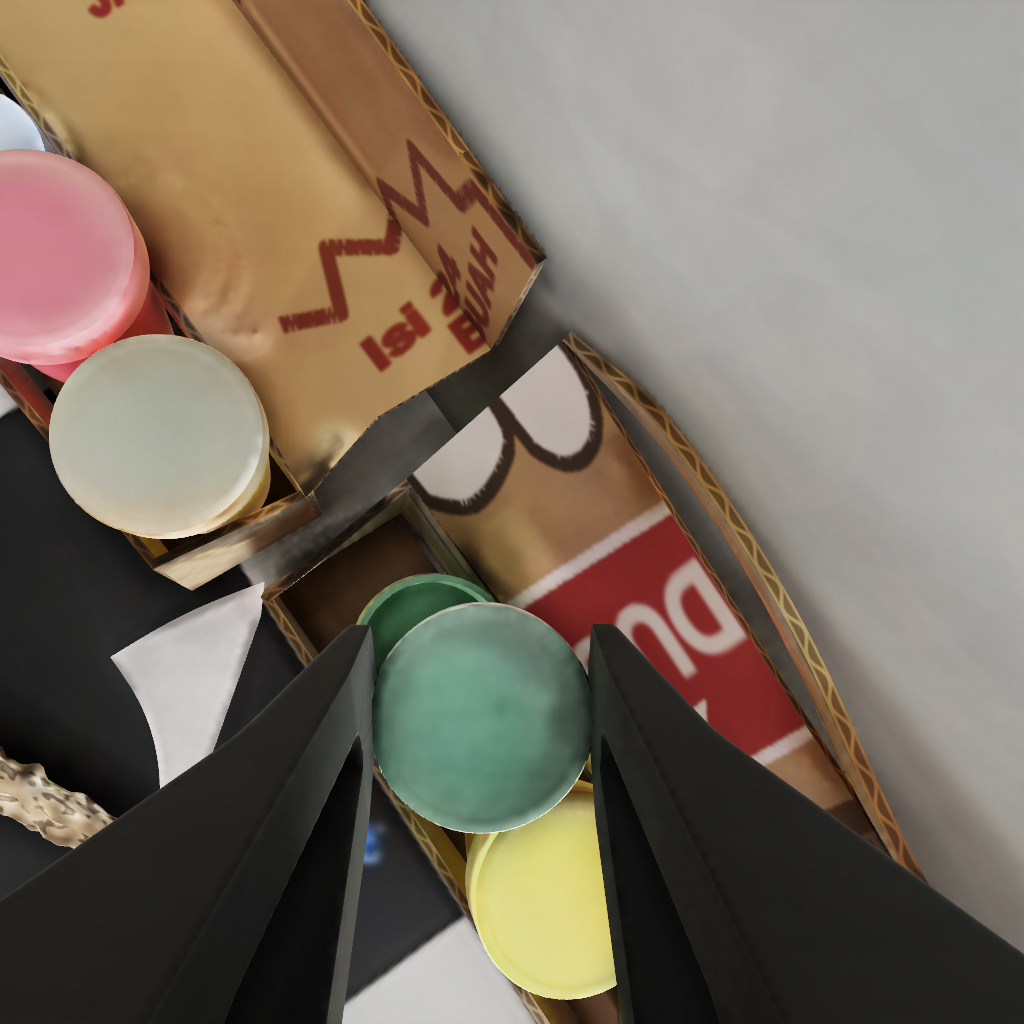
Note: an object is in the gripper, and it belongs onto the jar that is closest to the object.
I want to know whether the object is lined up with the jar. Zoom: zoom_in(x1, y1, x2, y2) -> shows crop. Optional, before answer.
zoom_in(200, 440, 700, 940)
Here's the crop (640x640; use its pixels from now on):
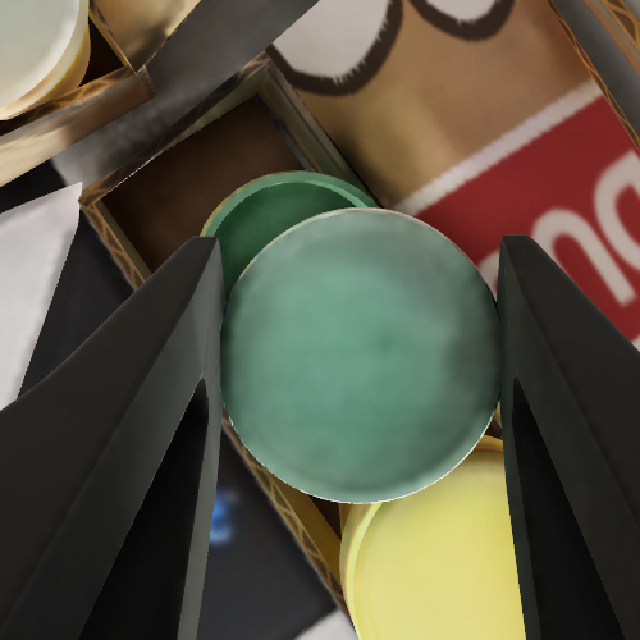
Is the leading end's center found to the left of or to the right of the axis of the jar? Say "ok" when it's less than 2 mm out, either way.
right
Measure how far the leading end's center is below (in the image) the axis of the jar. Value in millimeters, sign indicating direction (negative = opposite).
7.0
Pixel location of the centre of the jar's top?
(301, 276)
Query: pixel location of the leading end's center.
(361, 343)
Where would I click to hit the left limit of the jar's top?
(194, 277)
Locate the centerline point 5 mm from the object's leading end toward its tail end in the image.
(361, 350)
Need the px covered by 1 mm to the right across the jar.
8.3
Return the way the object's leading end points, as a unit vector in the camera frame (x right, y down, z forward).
[-0.03, 0.07, 1.00]
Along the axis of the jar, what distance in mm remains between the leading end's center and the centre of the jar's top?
Unclear when looking along the axis: about 4 to 18 mm. A look from the side would settle it.
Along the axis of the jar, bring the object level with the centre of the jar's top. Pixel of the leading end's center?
(352, 335)
